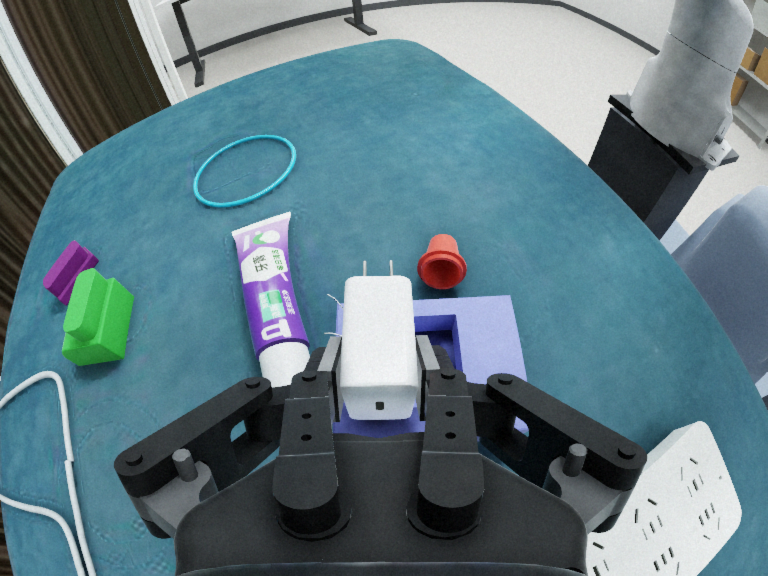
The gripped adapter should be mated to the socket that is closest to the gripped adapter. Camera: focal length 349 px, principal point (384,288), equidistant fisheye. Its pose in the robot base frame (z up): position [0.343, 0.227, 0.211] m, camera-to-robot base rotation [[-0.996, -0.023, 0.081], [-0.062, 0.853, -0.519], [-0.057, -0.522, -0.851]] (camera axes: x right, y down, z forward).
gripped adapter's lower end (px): (379,373)
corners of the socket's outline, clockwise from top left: (401,316), (455,314), (466,403), (405,407)
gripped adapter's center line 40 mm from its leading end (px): (378,336)
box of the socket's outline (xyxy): [401, 314, 466, 407]
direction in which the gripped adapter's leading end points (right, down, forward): [0.00, 0.59, 0.81]
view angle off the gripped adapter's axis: 22°
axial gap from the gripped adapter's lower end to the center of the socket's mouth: 4.8 mm
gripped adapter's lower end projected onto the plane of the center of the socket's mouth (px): (380,375)
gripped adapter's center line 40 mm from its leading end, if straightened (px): (373,343)
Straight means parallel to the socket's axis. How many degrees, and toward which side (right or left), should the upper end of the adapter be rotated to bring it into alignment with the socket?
3° to the left
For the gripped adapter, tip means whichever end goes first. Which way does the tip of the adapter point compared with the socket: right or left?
Left
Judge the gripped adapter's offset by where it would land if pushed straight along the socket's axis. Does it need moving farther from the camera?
Yes.
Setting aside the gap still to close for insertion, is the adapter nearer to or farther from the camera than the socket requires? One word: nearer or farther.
nearer
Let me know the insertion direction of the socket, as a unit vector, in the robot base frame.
[0.00, 0.00, -1.00]
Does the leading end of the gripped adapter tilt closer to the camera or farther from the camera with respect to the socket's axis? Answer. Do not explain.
closer
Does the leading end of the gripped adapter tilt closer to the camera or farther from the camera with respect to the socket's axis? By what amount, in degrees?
closer, 5°
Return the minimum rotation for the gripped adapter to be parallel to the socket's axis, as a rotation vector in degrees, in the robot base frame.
[-5, 3, 0]
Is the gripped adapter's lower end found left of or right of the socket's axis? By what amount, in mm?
left, 27.8 mm
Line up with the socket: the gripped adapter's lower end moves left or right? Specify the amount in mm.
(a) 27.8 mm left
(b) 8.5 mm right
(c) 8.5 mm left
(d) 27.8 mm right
d
